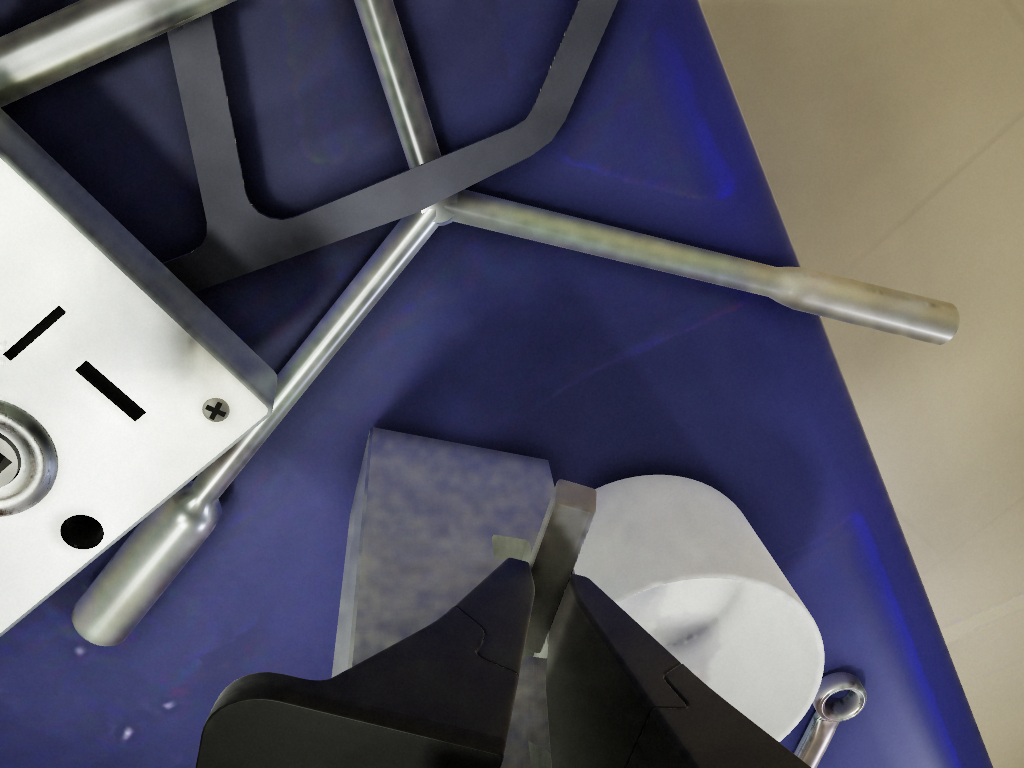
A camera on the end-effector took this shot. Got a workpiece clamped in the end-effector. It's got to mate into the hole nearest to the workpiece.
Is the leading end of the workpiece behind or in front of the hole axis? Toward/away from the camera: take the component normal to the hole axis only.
In front
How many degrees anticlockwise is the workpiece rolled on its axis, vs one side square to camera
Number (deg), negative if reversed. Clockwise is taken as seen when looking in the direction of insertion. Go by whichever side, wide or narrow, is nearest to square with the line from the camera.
8.8
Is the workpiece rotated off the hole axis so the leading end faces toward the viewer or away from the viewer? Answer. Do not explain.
Away
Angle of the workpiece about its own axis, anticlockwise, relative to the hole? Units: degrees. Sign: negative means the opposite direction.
-10.7
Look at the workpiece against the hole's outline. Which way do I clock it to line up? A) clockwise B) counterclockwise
B
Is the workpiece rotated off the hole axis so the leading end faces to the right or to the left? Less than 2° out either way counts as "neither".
neither
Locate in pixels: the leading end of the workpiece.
(523, 636)
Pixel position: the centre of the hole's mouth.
(525, 639)
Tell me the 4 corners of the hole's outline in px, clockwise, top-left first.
(501, 620), (544, 627), (550, 659), (505, 652)
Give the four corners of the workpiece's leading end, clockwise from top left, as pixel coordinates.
(507, 618), (543, 628), (540, 655), (503, 644)
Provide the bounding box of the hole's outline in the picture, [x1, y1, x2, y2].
[501, 620, 550, 659]
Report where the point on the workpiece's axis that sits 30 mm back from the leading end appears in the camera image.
(571, 508)
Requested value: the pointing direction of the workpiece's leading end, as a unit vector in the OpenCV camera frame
[-0.26, 0.84, 0.48]
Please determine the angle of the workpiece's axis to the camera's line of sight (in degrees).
47.6°
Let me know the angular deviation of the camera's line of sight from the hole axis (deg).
51.4°
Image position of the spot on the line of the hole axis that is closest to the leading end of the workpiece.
(530, 624)
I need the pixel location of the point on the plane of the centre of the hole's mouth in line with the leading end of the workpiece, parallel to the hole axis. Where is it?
(518, 652)
